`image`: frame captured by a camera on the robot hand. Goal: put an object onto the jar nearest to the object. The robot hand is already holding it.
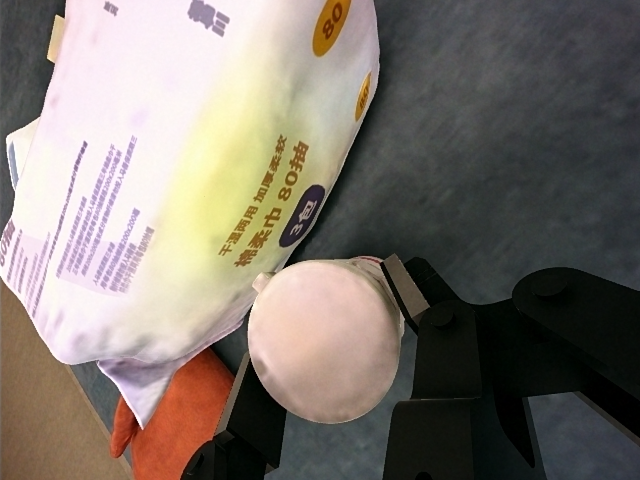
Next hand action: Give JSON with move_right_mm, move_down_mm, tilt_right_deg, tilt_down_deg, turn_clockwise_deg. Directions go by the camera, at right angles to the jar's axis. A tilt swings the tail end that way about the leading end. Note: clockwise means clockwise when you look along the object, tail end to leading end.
{"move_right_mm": -1.2, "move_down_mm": 1.7, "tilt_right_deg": -6, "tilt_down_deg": 6, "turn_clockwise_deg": 0}
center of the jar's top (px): (341, 318)
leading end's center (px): (327, 330)
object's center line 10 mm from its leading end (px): (319, 337)
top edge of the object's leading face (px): (330, 259)
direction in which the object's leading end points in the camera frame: [0.31, 0.06, 0.95]
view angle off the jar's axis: 27°
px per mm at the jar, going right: 2.2
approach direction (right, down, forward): [0.41, -0.05, 0.91]
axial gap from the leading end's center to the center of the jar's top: 18.4 mm
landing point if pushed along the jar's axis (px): (344, 315)
